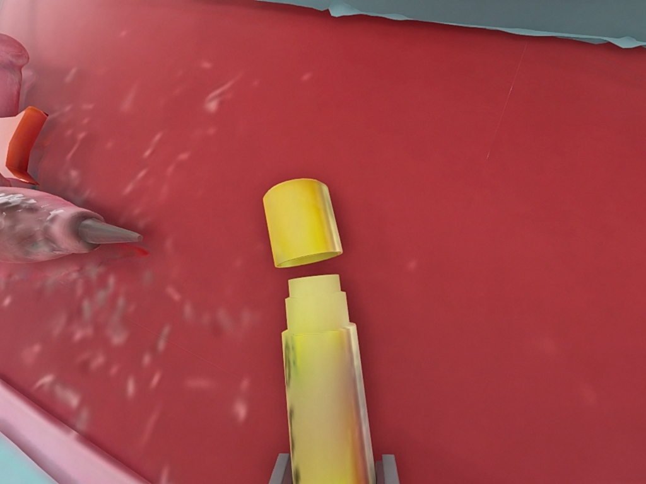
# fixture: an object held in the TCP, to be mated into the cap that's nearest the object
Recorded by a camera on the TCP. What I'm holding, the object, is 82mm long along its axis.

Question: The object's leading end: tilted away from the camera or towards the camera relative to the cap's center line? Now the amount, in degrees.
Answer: 0°
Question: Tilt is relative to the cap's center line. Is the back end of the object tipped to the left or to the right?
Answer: left
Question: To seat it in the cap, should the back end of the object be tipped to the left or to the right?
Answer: right
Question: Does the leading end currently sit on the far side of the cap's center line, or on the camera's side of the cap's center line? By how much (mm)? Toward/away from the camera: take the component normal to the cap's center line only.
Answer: Hard to tell from this view: somewhere between 11 mm to the camera's side and 1 mm to the far side. A closer look or another angle would help.
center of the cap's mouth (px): [309, 259]
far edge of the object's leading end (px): [314, 278]
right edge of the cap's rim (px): [338, 253]
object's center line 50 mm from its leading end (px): [330, 443]
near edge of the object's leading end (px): [313, 276]
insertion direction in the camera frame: [-0.21, -0.96, 0.18]
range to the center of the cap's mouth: 8.8 cm
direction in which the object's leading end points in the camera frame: [-0.11, -0.98, 0.19]
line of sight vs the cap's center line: 83°
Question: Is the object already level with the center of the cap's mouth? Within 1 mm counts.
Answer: no
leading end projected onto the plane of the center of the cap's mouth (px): [309, 258]
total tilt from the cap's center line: 6°
